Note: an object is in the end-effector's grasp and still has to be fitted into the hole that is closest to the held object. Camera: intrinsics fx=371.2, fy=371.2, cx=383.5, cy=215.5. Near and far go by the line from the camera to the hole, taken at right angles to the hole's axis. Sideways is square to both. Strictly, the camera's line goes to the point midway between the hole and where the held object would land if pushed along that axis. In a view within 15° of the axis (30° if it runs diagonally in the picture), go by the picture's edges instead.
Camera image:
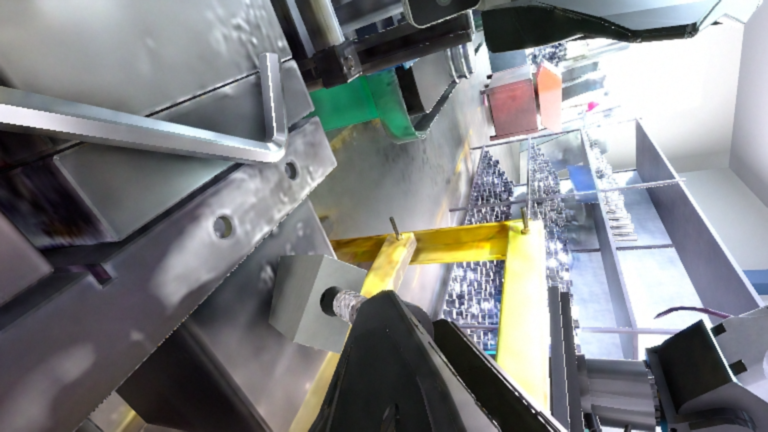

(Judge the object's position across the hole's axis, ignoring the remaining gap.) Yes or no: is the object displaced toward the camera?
No
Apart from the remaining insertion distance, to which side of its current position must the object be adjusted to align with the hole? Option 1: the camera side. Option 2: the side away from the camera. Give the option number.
1
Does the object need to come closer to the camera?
Yes.
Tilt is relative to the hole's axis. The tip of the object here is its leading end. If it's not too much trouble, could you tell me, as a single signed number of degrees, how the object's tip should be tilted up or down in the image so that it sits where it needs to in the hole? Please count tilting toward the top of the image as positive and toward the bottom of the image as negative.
-4.3°
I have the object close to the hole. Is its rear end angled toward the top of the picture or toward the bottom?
Bottom
